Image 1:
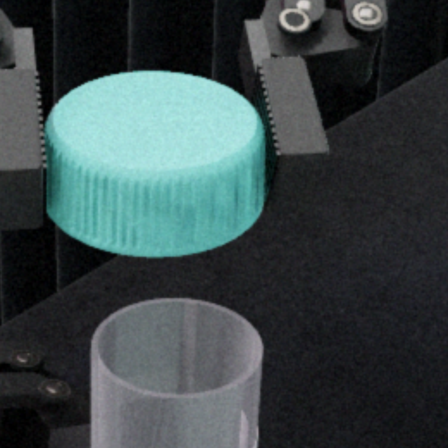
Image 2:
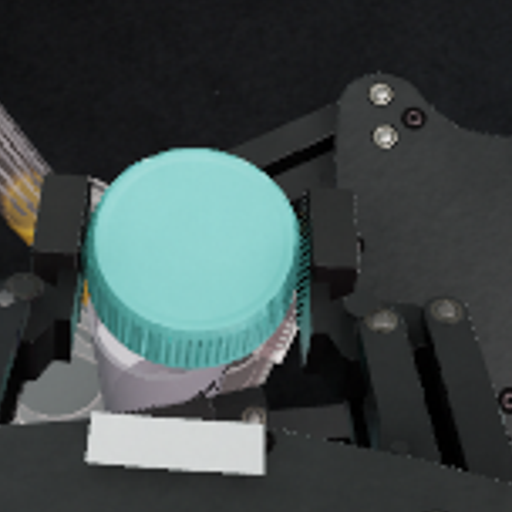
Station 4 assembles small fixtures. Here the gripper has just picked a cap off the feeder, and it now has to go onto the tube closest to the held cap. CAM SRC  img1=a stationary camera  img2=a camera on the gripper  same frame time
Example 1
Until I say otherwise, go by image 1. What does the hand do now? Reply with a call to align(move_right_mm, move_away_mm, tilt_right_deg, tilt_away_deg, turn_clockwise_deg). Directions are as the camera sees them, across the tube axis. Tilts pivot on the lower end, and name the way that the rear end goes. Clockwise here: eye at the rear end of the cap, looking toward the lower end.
align(4.3, -1.3, 0, 3, 0)
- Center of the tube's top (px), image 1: [177, 344]
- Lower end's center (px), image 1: [153, 195]
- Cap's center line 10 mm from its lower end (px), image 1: [154, 139]
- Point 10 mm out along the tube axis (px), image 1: [178, 293]
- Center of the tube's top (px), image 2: [163, 308]
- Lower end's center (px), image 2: [190, 271]
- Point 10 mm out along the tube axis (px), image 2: [164, 291]
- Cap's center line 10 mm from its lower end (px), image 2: [193, 247]
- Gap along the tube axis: 27.1 mm
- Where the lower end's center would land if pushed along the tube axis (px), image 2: [185, 319]
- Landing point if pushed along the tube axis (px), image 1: [151, 339]
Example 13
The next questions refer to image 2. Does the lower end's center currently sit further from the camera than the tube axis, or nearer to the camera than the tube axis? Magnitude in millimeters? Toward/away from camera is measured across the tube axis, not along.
1.9 mm nearer
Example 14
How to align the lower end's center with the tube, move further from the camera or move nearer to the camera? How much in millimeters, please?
1.9 mm further
